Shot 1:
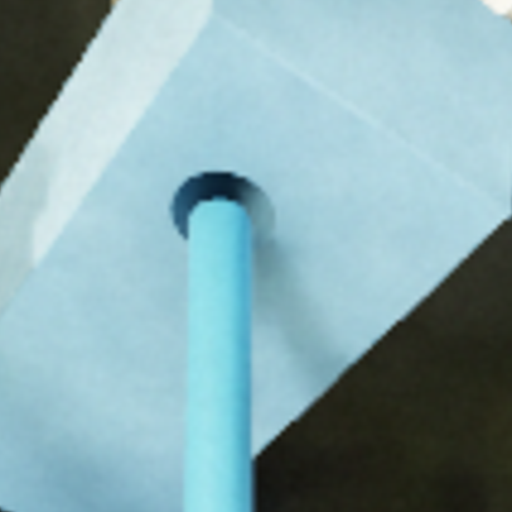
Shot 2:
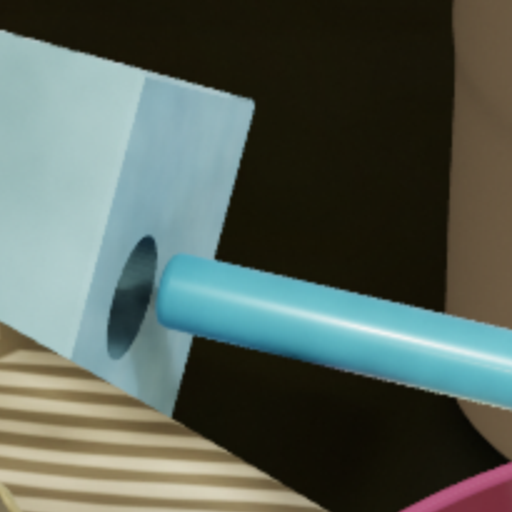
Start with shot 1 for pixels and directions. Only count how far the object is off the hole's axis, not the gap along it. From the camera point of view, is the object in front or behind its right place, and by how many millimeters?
In front, 2.1 mm

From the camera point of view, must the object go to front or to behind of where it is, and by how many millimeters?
To behind, 2.1 mm

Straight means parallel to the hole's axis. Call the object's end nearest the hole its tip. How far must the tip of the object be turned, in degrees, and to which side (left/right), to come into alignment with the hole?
5 degrees, right

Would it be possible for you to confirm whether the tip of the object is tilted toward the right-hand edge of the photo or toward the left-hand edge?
It is tilted toward the left-hand edge.
